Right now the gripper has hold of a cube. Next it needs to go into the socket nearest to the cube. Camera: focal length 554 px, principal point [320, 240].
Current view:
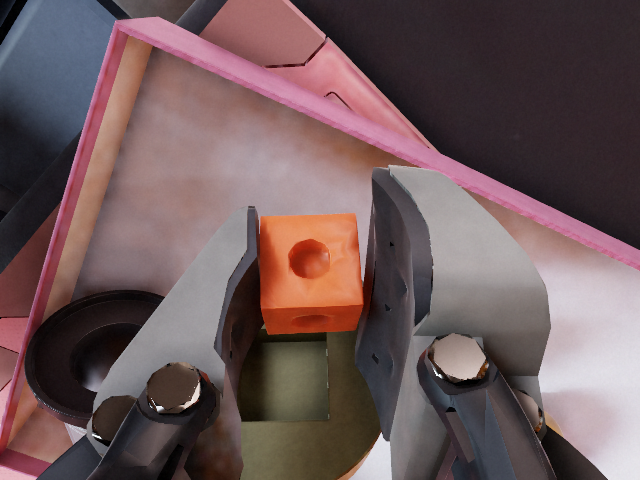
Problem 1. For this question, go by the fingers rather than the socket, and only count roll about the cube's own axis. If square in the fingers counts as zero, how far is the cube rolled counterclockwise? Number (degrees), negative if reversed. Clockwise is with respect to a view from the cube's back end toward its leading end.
1
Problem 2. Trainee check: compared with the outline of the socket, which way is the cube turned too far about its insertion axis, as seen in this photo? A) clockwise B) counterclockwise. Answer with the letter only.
B
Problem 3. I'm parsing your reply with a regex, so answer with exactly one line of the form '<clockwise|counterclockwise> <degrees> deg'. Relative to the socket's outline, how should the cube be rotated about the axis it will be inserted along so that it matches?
clockwise 2 deg
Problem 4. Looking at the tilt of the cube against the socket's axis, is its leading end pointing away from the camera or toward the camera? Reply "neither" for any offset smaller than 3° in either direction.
Away
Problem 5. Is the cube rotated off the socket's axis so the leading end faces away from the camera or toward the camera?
Away
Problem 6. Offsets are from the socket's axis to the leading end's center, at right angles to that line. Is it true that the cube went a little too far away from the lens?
Yes
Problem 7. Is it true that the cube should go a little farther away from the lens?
No
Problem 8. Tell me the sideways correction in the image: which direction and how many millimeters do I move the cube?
Left, 9 mm
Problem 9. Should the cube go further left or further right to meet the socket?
left
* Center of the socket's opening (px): [281, 372]
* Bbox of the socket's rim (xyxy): [232, 327, 329, 422]
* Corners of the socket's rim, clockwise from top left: [237, 329], [326, 327], [329, 419], [232, 422]
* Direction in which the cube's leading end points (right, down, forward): [-0.02, 0.40, 0.92]
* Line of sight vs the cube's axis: 19°
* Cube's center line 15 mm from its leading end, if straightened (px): [308, 262]
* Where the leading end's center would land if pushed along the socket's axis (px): [311, 322]
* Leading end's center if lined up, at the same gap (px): [275, 347]
